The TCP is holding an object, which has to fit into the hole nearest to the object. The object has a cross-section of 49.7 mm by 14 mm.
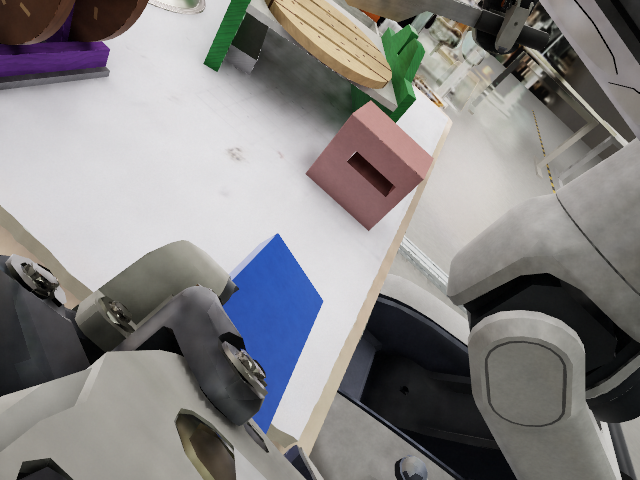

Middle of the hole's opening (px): (371,174)
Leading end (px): (292,272)
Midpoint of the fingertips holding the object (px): (218,398)
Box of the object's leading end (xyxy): [259, 232, 324, 310]
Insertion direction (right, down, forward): [0.38, -0.47, 0.80]
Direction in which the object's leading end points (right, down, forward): [0.22, -0.34, 0.92]
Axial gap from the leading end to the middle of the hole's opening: 172.4 mm
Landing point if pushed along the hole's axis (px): (370,173)
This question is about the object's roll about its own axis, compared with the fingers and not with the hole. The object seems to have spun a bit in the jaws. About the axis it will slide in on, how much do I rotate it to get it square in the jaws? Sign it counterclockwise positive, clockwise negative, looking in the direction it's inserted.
8.7°
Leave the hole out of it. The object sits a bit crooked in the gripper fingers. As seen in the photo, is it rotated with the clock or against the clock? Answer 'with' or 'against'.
with
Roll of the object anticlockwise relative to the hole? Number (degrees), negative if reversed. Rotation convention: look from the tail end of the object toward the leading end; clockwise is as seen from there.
-17.1
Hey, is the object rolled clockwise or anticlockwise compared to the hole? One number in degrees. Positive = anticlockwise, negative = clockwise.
-17.1
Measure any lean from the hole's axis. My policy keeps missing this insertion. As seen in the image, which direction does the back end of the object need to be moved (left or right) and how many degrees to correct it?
Left, 9.2 degrees
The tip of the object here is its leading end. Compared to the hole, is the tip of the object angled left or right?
Left.
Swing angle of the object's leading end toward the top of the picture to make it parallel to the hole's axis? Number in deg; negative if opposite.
10.2
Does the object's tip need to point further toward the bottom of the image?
No
